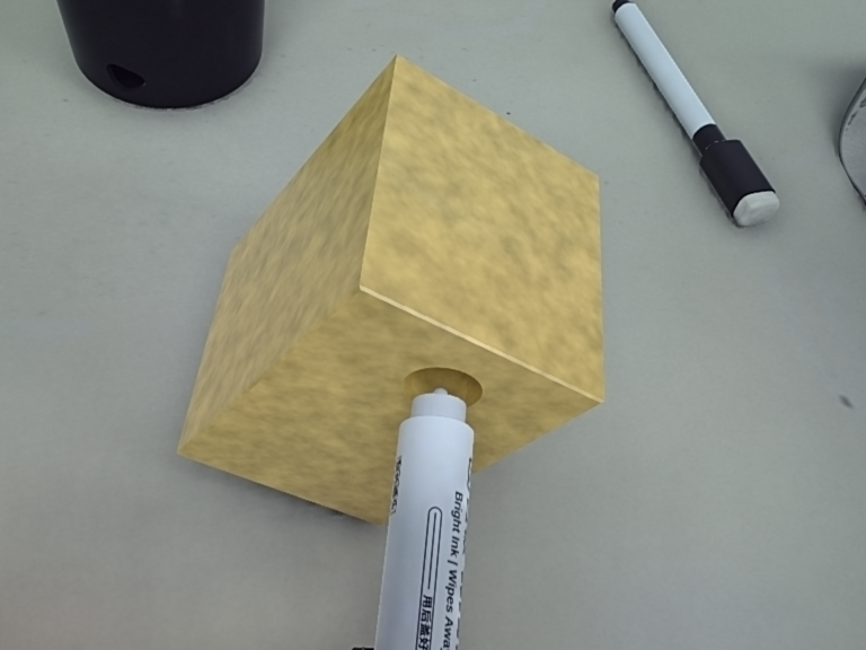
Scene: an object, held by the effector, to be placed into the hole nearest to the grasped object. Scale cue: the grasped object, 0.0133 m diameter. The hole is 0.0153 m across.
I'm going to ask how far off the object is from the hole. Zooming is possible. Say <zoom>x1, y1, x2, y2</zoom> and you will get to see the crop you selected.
<zoom>270, 230, 670, 630</zoom>
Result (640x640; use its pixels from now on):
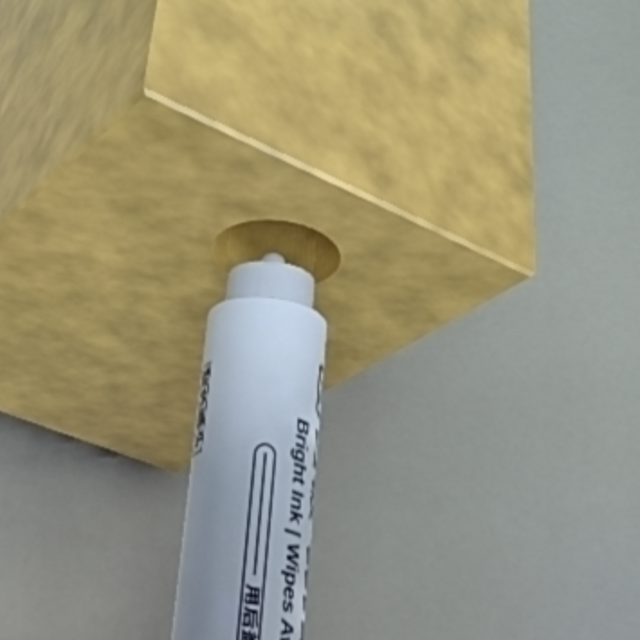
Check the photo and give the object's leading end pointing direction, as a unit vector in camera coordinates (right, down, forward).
[0.09, -0.88, 0.47]
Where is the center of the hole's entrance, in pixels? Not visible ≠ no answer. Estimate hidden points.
(275, 255)
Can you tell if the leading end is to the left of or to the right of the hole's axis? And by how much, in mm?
0 mm
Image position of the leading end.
(273, 253)
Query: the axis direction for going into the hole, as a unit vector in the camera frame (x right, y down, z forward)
[0.08, -0.81, 0.58]
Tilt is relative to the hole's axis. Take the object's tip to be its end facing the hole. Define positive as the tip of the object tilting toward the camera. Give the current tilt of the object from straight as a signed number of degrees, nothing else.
7.1
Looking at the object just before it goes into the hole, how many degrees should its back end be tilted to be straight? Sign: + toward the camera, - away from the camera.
+7.1°
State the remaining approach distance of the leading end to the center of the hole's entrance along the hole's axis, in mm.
2 mm
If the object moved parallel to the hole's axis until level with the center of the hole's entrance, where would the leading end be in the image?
(275, 236)
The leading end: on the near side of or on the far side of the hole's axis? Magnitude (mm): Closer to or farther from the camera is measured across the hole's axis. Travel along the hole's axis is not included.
near side, 4 mm
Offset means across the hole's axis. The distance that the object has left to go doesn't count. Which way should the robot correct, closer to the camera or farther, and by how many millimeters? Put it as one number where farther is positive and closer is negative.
+4 mm
